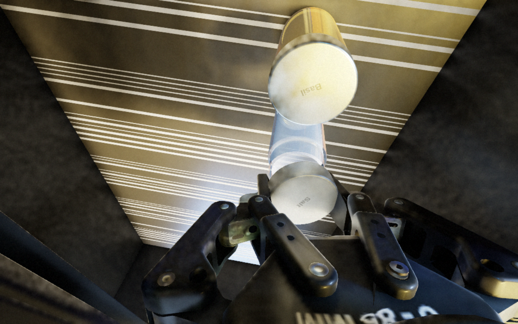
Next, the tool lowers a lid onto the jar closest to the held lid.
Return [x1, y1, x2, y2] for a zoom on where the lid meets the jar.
[230, 100, 340, 210]
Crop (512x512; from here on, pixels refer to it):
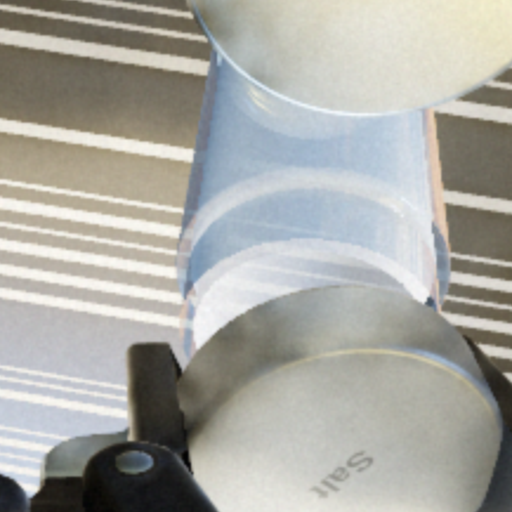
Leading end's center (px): (323, 409)
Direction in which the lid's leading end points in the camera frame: [-0.04, -0.57, 0.82]
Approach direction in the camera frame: [0.14, -0.68, 0.72]
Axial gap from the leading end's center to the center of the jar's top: 22.7 mm
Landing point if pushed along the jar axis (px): (325, 300)
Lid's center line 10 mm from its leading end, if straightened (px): (322, 464)
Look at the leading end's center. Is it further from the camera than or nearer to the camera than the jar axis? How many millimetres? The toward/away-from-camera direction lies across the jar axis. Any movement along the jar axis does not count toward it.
Further, 3.1 mm
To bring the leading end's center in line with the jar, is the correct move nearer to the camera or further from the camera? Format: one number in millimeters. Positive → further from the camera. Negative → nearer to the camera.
-3.1
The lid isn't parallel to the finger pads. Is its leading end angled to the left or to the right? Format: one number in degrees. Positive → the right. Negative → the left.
0.0
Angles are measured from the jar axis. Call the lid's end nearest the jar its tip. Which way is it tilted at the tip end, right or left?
left
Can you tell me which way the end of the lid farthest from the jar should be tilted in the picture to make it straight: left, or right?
Left
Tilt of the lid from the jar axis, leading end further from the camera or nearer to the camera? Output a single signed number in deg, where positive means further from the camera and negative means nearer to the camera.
7.8
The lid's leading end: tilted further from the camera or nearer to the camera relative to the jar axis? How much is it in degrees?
Further, 7.8°
